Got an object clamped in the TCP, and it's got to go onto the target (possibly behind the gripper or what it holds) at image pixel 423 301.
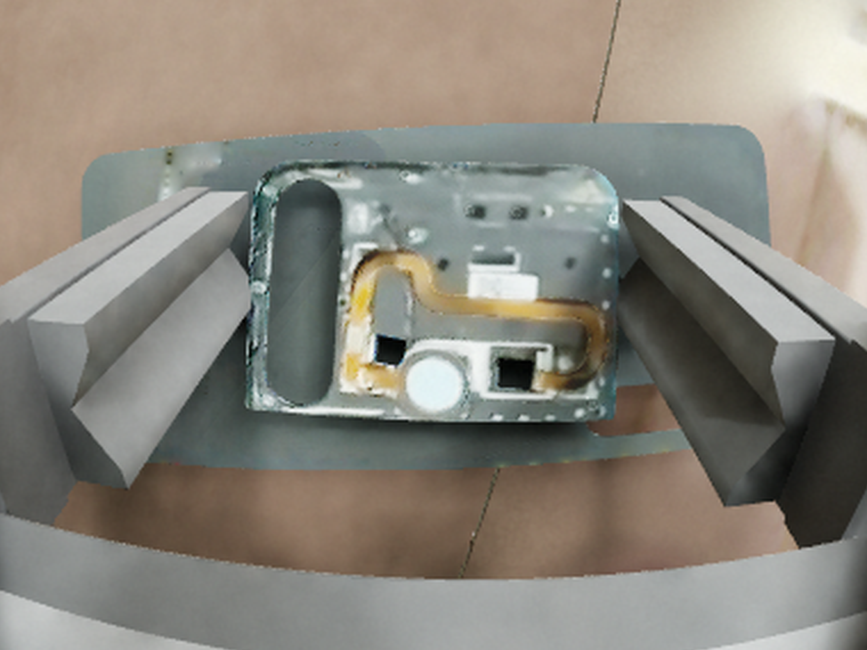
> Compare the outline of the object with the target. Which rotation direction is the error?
Clockwise
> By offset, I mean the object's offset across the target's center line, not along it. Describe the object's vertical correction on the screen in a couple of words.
Move it down
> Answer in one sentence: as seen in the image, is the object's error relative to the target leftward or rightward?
Its error is rightward.
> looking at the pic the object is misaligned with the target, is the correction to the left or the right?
to the left
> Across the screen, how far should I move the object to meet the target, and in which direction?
1.9 mm to the left
